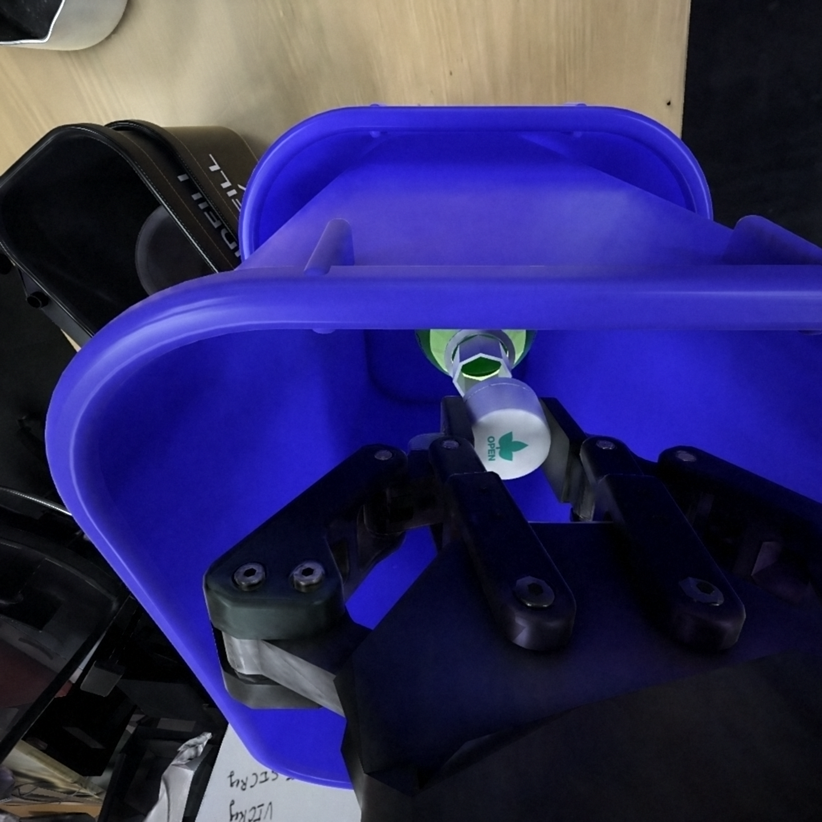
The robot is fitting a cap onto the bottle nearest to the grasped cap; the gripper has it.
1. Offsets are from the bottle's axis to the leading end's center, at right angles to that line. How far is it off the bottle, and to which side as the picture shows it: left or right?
4.5 mm to the right
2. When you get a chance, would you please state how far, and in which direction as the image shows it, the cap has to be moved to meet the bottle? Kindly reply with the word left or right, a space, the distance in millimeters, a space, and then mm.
left 4.5 mm
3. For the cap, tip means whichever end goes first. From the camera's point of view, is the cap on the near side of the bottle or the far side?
The near side.
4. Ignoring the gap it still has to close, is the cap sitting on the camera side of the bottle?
Yes
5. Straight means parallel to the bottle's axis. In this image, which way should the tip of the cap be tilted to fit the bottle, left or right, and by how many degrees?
Right, 3 degrees
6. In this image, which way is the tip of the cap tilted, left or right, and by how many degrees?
Left, 3 degrees
